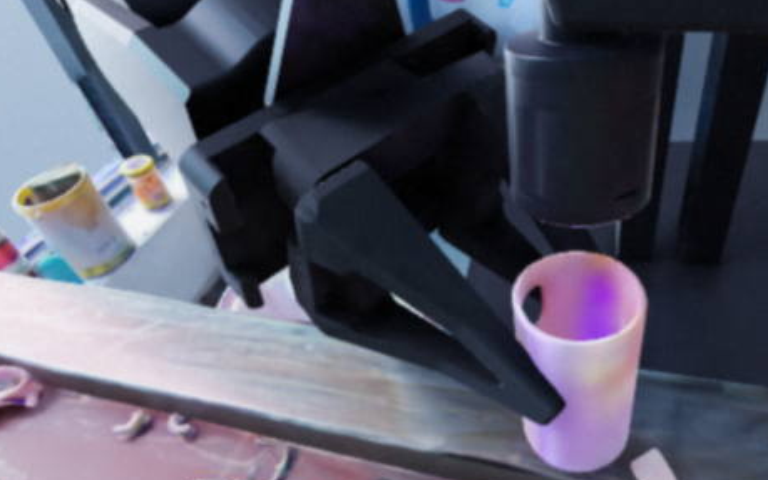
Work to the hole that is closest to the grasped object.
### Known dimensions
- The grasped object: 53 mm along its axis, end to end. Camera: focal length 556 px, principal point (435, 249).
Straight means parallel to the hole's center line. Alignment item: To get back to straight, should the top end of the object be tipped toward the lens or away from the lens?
The top end should be tipped 10° toward the lens.
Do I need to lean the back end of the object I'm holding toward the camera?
Yes.
